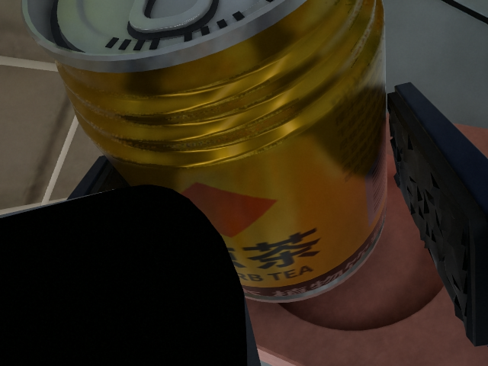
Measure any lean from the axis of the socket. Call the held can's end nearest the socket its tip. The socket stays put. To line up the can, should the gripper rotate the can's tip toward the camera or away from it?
Rotate the tip 2° toward the camera.
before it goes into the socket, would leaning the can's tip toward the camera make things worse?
no
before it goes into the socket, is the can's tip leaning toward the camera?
no
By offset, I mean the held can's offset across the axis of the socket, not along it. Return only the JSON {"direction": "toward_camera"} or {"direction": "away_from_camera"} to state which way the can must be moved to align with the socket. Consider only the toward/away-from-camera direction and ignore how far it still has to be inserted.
{"direction": "toward_camera"}
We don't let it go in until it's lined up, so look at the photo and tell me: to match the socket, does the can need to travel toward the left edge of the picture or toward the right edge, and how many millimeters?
Toward the right edge, 19 mm
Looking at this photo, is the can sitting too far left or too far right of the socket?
It's sitting too far left.
